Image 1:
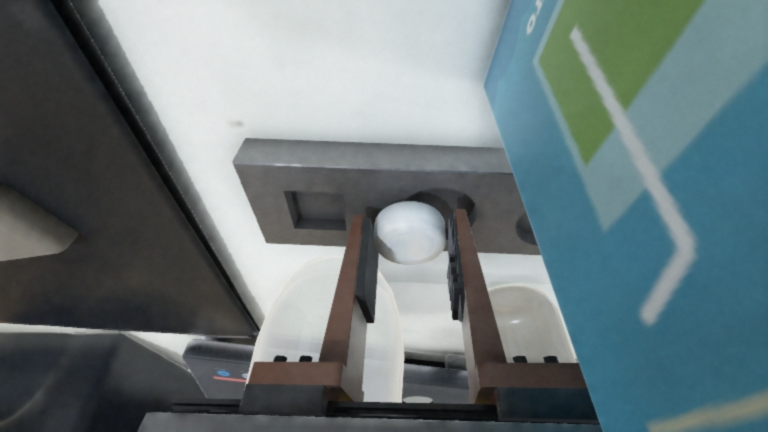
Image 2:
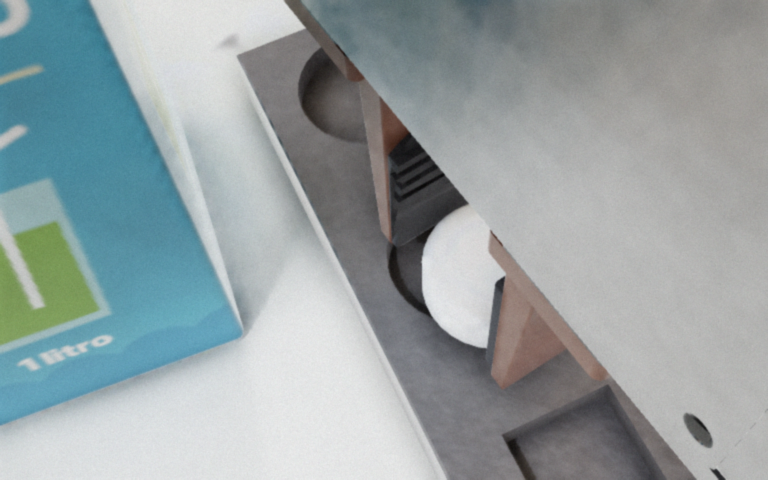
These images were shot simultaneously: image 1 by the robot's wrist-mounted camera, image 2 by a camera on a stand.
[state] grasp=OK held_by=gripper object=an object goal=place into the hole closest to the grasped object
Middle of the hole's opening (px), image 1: (436, 217)
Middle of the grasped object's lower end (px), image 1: (409, 225)
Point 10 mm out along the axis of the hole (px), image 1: (437, 233)
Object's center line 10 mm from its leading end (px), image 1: (409, 242)
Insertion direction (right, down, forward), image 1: [0.04, -0.74, 0.67]
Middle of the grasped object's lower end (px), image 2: (493, 284)
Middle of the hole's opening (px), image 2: (464, 252)
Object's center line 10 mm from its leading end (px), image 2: (494, 264)
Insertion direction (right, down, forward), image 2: [0.06, 0.48, 0.87]
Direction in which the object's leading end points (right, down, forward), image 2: [0.06, 0.48, 0.88]
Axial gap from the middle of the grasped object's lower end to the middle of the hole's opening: 5.0 mm
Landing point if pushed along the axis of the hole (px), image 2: (492, 294)
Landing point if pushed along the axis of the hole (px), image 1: (409, 216)
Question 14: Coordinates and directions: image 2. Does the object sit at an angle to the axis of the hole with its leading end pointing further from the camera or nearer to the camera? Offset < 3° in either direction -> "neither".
neither
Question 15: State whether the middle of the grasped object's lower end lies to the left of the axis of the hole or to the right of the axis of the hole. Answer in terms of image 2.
Right
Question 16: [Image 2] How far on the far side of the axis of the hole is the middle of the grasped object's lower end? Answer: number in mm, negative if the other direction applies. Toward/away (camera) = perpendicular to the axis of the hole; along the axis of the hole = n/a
-10.5
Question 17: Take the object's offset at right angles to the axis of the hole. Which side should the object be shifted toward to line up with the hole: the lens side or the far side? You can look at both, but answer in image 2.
the far side
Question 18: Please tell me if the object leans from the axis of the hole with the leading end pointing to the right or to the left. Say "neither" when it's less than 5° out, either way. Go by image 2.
neither
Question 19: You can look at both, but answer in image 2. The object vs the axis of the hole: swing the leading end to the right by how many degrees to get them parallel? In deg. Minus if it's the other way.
0
